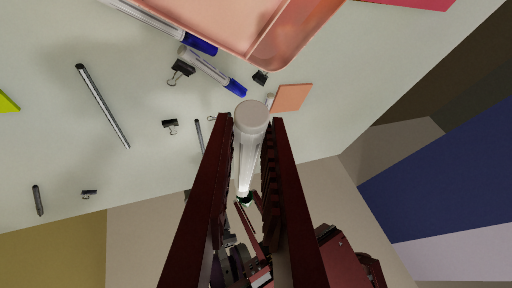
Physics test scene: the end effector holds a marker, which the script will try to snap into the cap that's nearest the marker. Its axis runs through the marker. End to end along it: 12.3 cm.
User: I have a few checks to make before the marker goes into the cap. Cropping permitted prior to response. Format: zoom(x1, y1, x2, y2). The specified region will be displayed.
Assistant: zoom(200, 130, 300, 230)
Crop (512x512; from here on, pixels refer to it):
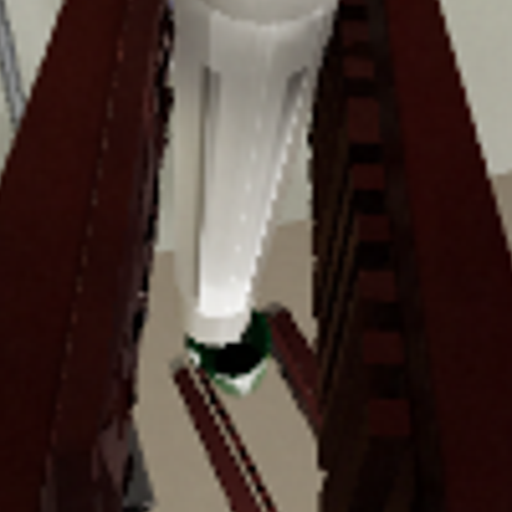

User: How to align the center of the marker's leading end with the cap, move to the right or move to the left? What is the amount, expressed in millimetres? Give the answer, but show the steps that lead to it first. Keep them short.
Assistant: Leading end at [214, 308], cap at [232, 339]
Gap along the axis ≈ 31.2 mm
Pushed straight in, it lands at [221, 337]
Its miss has a component of 11.4 px to the left
Scale that way ≈ 4.8 px/mm
Offset = 11.4 / 4.8 = 2.4 mm
=> Right, 2.4 mm

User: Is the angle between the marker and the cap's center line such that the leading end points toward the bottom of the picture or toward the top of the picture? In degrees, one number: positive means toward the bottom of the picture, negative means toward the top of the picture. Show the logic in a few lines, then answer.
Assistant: Leading end at [214, 308]
50 mm back along its center line: [225, 224]
If it were straight, that would be at [195, 236]
The difference has a component of 12.3 px toward the top of the picture
At about 7.21 px/mm, that's 12.3 / 7.21 = 1.7 mm
Its tail end leans asin(1.7 / 50) = 2° that way, so its leading end points toward the bottom of the picture
=> +2
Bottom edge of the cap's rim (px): [232, 374]
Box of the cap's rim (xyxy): [198, 304, 266, 374]
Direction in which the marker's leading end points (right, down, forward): [-0.10, 0.44, 0.89]
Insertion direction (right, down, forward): [-0.02, 0.41, 0.91]
